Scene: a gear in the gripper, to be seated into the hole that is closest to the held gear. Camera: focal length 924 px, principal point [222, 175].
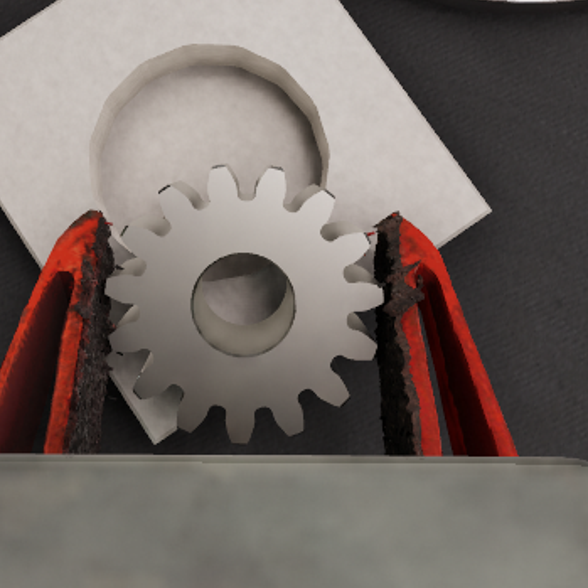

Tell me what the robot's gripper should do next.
Swing the gear's back end 9.6° up in the image, pivoting on its leading end. Move the gear 6.6 mm left and 22.8 mm up in the image. Then guide it straight in.
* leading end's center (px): [244, 282]
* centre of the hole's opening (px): [208, 160]
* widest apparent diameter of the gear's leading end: 239 px
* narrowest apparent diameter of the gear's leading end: 236 px
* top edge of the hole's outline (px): [208, 42]
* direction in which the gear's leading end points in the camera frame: [0.03, -0.02, 1.00]
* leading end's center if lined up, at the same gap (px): [207, 154]
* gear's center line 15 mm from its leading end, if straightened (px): [244, 279]
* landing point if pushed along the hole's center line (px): [244, 283]
